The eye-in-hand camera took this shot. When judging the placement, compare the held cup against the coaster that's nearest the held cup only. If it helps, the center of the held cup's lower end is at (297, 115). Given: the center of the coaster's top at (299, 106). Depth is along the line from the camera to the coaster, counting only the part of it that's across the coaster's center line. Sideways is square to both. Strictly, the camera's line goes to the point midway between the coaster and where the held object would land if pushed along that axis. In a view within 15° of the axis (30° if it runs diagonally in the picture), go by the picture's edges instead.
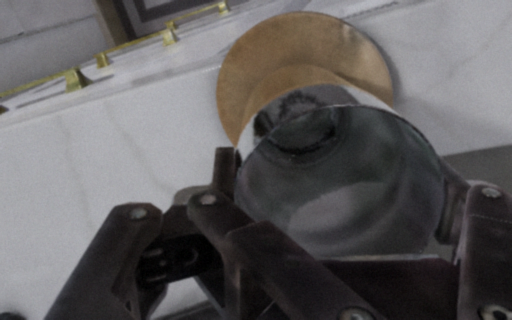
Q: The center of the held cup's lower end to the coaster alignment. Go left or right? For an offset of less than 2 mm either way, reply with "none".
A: none
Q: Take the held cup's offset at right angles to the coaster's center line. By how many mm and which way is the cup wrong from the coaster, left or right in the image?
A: 0.9 mm right
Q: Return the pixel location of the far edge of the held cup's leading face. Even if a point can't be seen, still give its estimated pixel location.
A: (281, 154)
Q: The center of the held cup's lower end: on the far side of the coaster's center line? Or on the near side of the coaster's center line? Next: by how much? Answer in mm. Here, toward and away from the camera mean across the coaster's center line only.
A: far side, 0.4 mm
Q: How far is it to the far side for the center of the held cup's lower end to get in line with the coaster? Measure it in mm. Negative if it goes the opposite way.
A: -0.4
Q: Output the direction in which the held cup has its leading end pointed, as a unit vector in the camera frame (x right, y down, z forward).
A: [-0.04, -0.38, 0.93]
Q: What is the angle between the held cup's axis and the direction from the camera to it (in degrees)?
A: 18°
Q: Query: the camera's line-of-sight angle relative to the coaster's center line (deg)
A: 22°
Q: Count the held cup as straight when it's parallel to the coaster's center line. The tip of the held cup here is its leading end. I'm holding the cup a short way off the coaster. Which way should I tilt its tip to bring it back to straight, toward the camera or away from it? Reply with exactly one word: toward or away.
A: toward
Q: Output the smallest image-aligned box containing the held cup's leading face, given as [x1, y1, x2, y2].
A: [252, 70, 341, 156]
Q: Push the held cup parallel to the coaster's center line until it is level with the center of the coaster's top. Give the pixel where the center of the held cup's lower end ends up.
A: (300, 107)
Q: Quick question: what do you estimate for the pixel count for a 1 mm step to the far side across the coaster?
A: 1.7
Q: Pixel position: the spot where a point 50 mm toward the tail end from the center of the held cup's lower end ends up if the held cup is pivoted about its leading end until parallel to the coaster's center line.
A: (277, 158)
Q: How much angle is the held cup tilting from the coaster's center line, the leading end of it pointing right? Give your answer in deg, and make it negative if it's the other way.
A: -14
